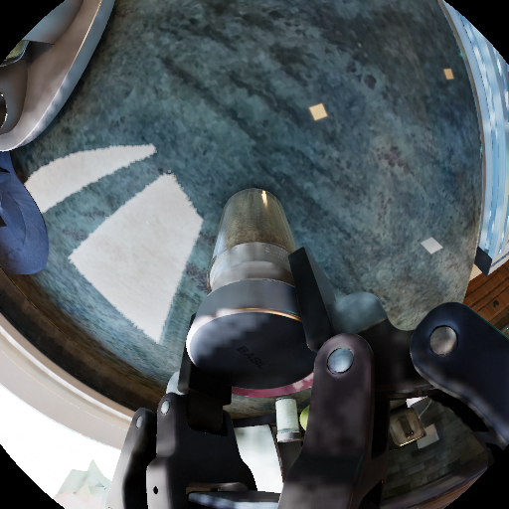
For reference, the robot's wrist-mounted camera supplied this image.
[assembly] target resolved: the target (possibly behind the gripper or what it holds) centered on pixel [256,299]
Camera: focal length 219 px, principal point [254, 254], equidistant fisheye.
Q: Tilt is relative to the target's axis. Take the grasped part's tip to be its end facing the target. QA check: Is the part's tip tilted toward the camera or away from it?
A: The tip is tilted 6° away from the camera.

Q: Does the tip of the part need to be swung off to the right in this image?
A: No.

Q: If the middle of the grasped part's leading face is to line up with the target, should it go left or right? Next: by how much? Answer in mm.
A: 0.4 mm left

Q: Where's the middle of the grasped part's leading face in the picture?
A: [258, 328]

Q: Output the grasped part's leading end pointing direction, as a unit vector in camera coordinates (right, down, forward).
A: [0.03, -0.47, 0.88]

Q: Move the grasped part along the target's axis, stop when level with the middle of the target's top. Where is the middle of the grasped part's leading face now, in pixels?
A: [257, 299]
